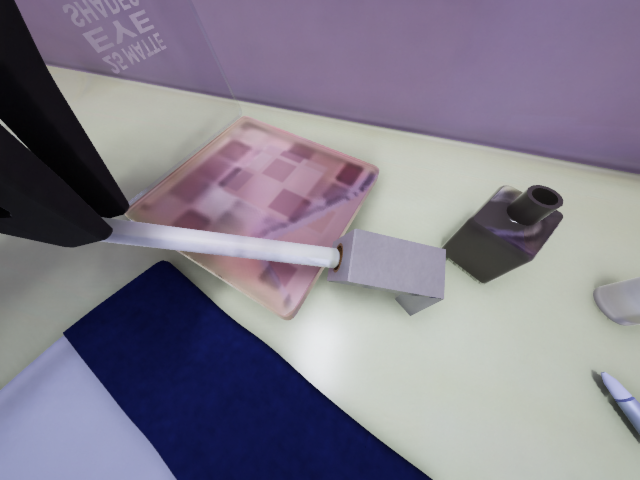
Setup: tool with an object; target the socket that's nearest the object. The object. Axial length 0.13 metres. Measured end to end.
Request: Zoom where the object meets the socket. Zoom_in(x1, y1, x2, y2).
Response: zoom_in(240, 200, 360, 320)
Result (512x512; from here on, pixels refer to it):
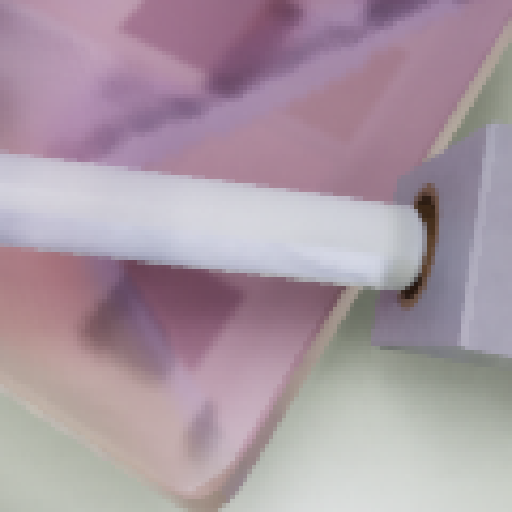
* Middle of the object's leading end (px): [417, 250]
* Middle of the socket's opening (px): [416, 246]
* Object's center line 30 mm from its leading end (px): [58, 205]
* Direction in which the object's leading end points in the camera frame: [0.97, 0.13, 0.19]
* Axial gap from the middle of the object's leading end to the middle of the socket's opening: 0 mm
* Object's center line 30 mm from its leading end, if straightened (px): [63, 178]
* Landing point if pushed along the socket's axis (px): [421, 250]

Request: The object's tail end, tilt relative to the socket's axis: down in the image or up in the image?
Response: Down

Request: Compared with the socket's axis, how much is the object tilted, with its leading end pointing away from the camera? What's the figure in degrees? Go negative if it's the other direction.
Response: 0
